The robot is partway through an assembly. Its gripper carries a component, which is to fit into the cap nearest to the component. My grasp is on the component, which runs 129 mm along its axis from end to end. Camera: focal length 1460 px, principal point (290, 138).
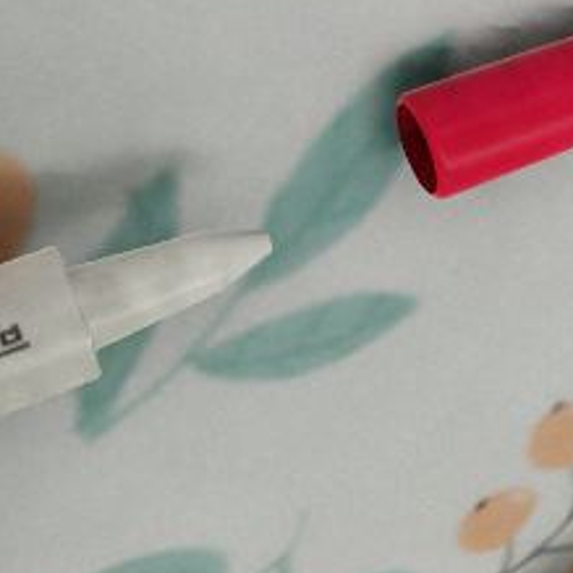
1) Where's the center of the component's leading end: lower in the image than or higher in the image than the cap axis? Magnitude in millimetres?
Lower, 5 mm
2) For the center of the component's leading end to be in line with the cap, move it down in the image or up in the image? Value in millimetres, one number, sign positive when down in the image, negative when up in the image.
-5
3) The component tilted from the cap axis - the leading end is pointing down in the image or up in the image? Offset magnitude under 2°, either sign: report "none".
none
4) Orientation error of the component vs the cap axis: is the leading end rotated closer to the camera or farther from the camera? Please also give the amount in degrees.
Farther, 3°
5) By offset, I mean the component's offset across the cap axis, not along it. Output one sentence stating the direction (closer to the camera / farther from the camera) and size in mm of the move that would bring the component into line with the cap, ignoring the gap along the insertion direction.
Move it 7 mm farther from the camera.
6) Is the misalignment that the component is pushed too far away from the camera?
No
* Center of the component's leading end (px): (268, 239)
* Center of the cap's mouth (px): (416, 149)
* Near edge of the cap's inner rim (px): (428, 144)
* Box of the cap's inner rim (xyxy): [396, 103, 436, 194]
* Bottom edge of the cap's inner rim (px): (433, 194)
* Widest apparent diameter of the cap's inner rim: 96 px
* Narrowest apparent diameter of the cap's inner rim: 25 px
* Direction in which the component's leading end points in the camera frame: [0.92, -0.33, 0.22]
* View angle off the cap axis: 75°
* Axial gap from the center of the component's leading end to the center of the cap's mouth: 25 mm
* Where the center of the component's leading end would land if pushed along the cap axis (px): (440, 176)
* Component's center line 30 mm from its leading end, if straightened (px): (47, 321)
